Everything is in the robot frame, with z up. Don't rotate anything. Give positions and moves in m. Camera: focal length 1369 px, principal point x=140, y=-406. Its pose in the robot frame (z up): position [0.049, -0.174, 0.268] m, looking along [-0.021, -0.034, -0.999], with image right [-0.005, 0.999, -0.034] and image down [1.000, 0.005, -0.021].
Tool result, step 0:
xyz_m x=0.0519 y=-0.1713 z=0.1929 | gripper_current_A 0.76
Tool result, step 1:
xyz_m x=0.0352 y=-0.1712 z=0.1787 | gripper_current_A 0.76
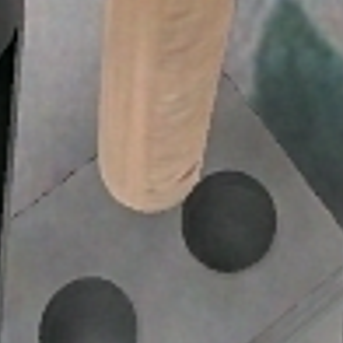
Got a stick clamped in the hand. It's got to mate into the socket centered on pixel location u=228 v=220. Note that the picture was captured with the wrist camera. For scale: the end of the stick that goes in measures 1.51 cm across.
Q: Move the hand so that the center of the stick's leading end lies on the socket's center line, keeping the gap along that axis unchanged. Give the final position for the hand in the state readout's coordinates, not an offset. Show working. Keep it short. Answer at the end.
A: Now at x=0.0352 y=-0.1712 z=0.1787
Move by x=0.0005 y=0.0101 z=0.0012
x: 0.0352 + 0.0005 = 0.0357
y: -0.1712 + 0.0101 = -0.1611
z: 0.1787 + 0.0012 = 0.1799
=> x=0.0357 y=-0.1611 z=0.1799

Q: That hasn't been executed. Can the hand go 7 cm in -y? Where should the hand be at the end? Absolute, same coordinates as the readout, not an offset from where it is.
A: x=0.0352 y=-0.2412 z=0.1787
